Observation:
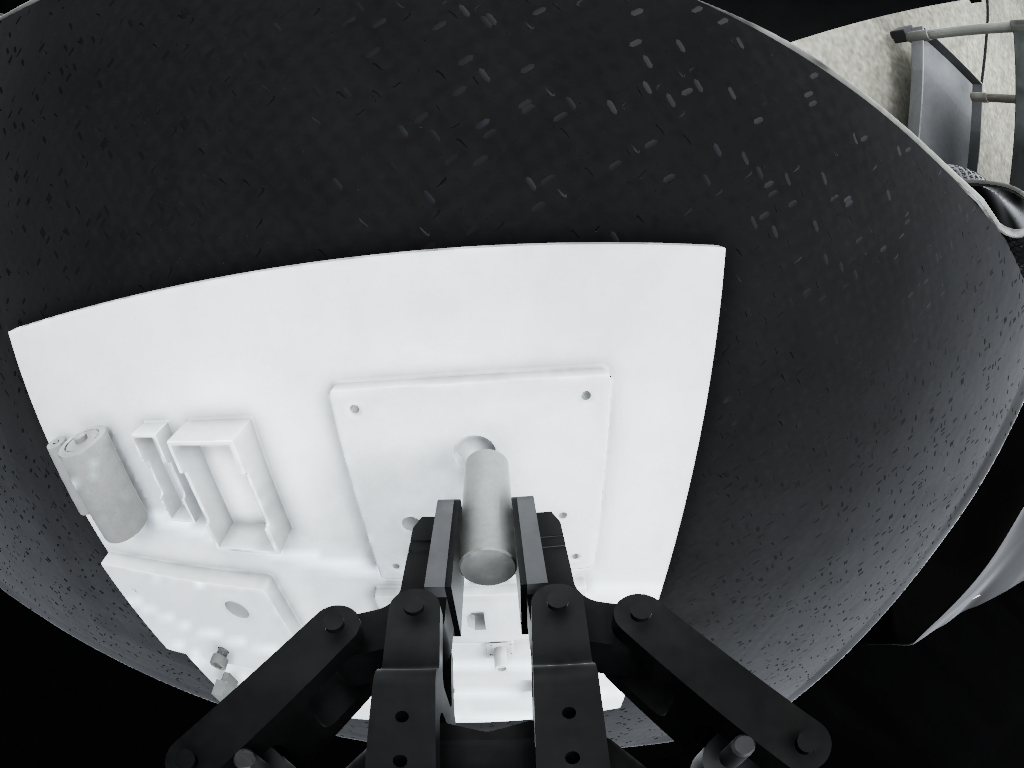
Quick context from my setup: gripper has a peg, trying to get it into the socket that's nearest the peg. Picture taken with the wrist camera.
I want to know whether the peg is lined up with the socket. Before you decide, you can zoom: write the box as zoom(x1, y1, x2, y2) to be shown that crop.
zoom(380, 370, 610, 600)
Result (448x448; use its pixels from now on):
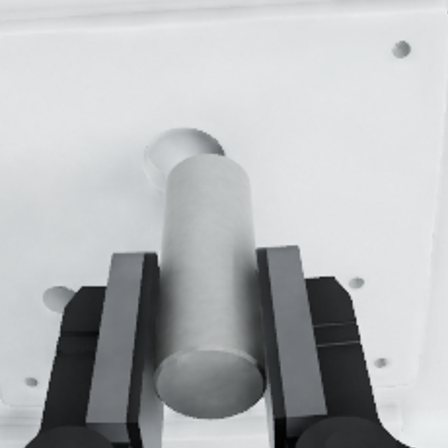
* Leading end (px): (207,188)
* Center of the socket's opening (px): (184,163)
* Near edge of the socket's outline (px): (184,128)
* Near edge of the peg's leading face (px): (208,152)
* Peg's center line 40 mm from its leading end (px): (209,339)
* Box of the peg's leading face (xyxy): [164, 152, 251, 222]
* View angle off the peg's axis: 35.1 deg
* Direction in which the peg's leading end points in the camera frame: [-0.05, -0.41, 0.91]
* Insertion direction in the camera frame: [-0.06, -0.43, 0.90]
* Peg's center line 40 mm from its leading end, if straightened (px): (212,342)
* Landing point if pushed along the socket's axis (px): (206,135)
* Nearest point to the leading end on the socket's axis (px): (183,217)
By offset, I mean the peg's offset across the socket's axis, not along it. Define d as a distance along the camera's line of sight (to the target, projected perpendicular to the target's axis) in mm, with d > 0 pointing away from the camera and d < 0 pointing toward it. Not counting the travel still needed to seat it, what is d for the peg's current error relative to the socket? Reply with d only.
-6.8
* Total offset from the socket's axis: 8.2 mm
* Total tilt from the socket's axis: 1.1 deg
